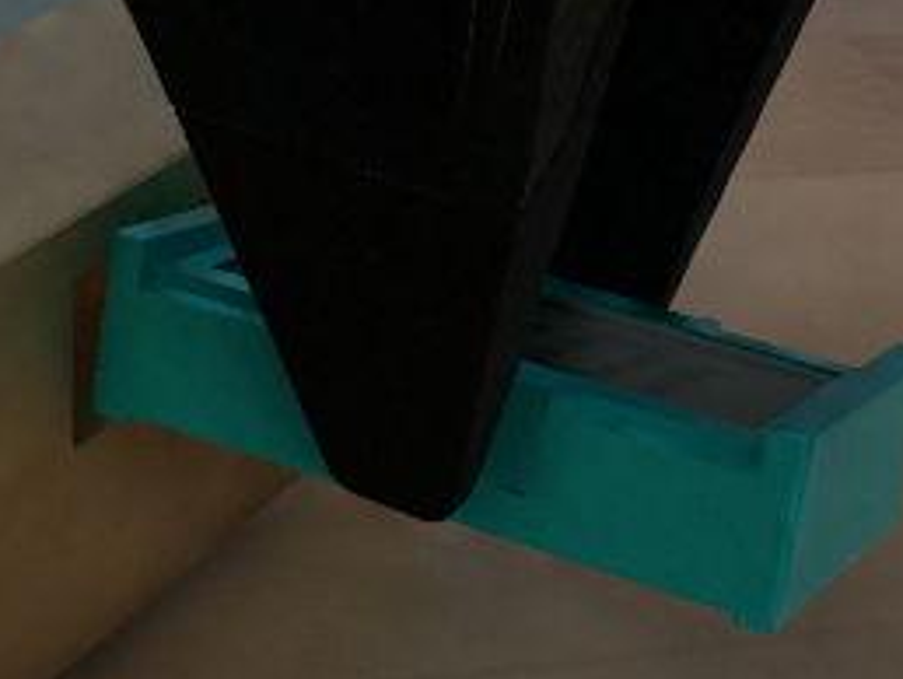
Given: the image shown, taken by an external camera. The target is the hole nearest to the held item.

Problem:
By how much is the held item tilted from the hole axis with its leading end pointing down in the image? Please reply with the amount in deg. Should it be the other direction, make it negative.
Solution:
2
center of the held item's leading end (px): (204, 288)
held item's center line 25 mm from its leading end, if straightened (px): (447, 371)

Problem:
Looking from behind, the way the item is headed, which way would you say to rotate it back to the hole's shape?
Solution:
Counterclockwise.

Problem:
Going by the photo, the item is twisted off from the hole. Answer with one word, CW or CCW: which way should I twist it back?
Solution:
CCW
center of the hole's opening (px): (187, 290)
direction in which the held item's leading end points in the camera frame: [-0.89, -0.25, 0.38]
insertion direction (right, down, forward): [-0.88, -0.28, 0.38]

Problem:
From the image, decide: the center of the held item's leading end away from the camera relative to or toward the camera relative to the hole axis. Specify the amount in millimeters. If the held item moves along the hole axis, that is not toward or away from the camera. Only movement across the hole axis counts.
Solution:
0.5 mm toward

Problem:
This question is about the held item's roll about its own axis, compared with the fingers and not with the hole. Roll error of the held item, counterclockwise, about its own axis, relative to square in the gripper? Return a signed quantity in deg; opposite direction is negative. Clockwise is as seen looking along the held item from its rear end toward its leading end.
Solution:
-11

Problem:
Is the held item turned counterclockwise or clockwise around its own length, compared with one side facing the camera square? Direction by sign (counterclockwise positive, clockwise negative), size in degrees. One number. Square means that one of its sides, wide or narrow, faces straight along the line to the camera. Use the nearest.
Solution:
18
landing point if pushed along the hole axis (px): (187, 282)
